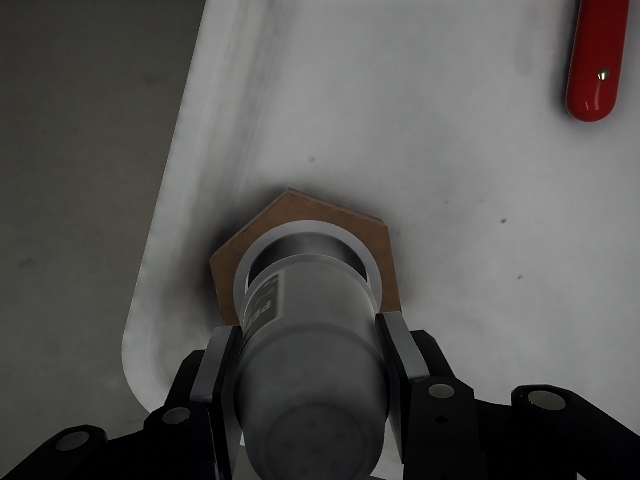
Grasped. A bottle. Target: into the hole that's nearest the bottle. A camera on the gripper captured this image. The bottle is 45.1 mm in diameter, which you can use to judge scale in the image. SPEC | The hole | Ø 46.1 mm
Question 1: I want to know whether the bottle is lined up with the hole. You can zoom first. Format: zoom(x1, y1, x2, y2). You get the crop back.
zoom(90, 110, 460, 480)
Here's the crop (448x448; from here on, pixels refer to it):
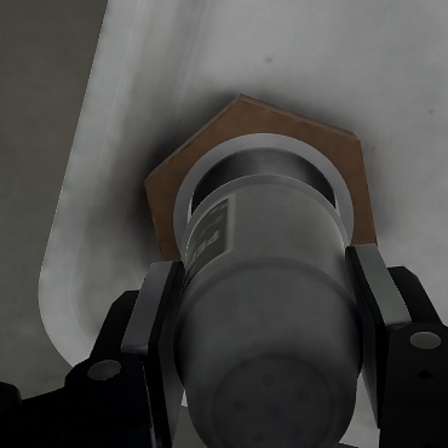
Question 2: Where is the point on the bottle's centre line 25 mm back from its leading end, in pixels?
[266, 291]
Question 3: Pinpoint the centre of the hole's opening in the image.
[263, 222]
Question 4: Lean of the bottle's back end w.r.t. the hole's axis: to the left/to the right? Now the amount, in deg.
Right, 1°
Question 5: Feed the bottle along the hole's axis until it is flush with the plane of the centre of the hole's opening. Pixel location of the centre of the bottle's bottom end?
[265, 230]
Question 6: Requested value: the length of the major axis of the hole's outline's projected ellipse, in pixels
153 px
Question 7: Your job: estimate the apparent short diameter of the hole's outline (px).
145 px
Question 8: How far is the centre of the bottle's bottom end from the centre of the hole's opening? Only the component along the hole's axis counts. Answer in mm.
21 mm
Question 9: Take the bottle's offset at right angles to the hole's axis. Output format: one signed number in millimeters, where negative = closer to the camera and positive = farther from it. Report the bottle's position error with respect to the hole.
2
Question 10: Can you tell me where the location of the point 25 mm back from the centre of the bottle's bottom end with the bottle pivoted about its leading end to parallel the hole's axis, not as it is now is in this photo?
[265, 290]
